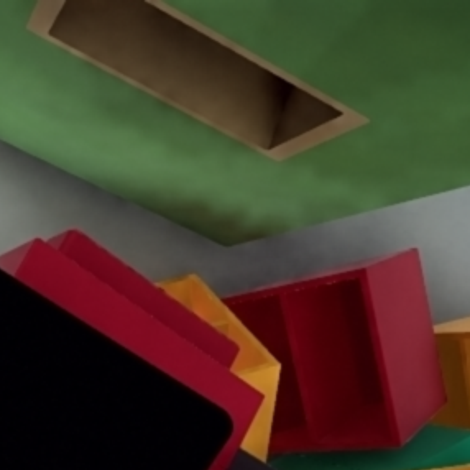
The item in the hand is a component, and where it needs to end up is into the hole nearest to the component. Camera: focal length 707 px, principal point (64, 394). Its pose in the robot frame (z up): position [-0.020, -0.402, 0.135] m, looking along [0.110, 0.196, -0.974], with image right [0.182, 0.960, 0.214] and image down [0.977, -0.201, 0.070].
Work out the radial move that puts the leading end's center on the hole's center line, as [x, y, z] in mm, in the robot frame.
[-2.3, -3.7, -0.8]
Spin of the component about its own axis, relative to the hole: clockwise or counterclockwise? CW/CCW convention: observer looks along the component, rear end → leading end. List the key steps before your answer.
Across its leading end, its midline runs from (60, 230) to (223, 347)
Matched to the hole, that would run from (57, 232) to (228, 347)
So it's rolled about 5° clockwise
Answer: clockwise
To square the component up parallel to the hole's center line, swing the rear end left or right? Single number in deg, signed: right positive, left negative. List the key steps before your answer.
Leading end at (146, 292)
10 mm back along its center line: (105, 366)
If it were straight, that would be at (115, 372)
The difference has a component of 11.9 px left
At about 8.67 px/mm, that's 11.9 / 8.67 = 1.4 mm
Its rear end leans asin(1.4 / 10) = 8° that way, so its leading end points right
Answer: 8
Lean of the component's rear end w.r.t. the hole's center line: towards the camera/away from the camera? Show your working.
If it were straight, the component would be seen about 79° from end-on
It's seen about 72° from end-on
Its rear end leans 79 - 72 = 7° towards the camera, so its leading end points away from the camera
Answer: towards
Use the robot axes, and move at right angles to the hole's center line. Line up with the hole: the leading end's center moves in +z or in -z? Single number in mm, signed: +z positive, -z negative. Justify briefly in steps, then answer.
Move right ≈ -4.5 mm, along [0.52, 0.82, 0.25]
Move away from the camera ≈ -0.3 mm, along [0.14, 0.21, -0.97]
z: -4.5 × 0.25 + -0.3 × -0.97 = -0.8 mm
Answer: -0.8
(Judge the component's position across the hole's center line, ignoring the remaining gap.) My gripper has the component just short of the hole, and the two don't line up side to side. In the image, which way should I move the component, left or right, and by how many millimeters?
Left, 4.5 mm
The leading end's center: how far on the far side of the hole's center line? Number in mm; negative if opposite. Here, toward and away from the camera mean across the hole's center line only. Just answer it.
0.3
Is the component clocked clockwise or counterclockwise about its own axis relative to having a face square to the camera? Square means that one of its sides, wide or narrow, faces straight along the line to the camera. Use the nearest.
clockwise
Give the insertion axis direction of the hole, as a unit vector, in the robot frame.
[-0.85, 0.53, 0.00]
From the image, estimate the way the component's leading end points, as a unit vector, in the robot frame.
[-0.74, 0.66, -0.08]
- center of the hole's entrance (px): (189, 72)
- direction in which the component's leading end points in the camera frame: [0.48, -0.87, 0.13]
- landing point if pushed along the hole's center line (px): (224, 86)
